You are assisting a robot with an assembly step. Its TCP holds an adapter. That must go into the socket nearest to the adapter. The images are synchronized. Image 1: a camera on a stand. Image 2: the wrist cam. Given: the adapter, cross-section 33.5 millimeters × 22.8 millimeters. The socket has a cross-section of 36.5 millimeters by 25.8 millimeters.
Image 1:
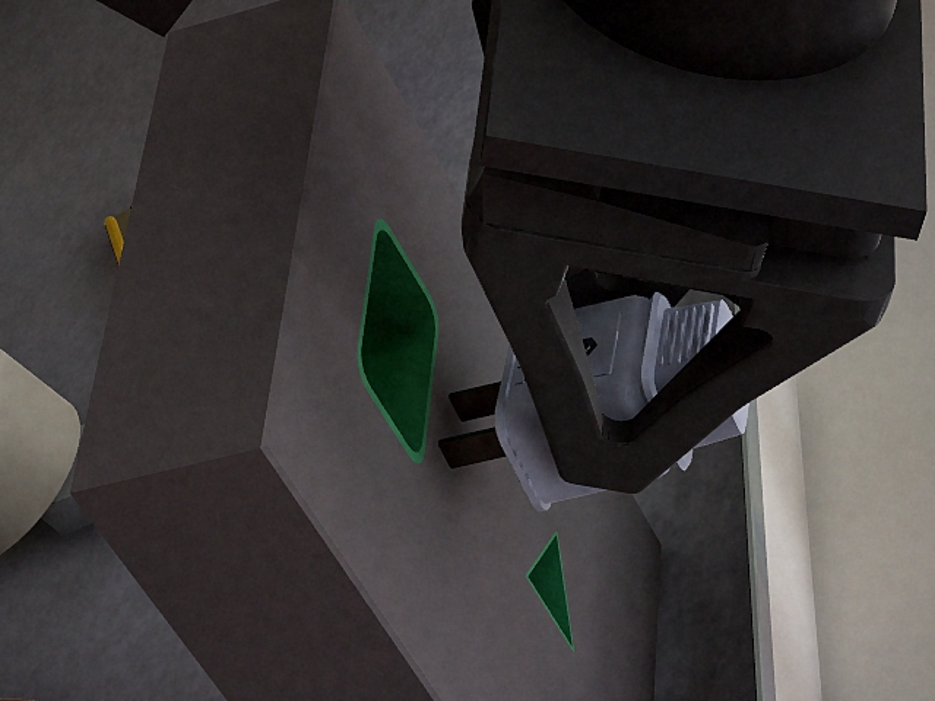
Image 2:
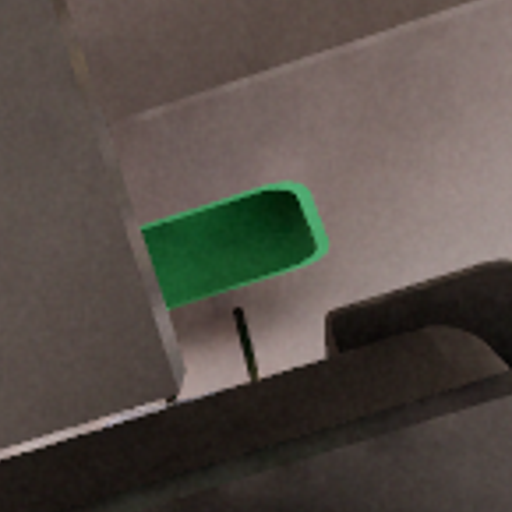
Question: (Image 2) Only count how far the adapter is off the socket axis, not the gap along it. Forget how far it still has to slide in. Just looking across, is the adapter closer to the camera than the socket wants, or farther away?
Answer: farther away
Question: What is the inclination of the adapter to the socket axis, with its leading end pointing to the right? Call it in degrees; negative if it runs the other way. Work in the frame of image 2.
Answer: 1
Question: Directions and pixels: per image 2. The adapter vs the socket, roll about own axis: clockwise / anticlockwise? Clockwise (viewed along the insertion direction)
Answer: Clockwise
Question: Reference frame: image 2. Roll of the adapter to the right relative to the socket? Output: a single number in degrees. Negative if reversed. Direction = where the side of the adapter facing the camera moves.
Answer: 8
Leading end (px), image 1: (449,431)
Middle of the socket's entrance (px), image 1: (399,340)
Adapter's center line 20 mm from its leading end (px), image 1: (551,407)
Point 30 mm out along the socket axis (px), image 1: (556,301)
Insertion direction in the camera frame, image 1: [-0.92, 0.22, 0.34]
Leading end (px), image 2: (198,324)
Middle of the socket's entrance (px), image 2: (184,261)
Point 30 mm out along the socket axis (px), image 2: (234,464)
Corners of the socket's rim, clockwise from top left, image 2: (29,267), (291,181), (322,257), (92,331)
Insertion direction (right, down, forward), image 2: [-0.24, -0.85, 0.47]
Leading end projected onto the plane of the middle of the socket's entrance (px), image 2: (197,320)
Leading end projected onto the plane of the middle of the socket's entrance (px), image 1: (445,431)
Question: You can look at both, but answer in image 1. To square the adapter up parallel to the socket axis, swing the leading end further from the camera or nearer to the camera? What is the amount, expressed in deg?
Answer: 1° nearer
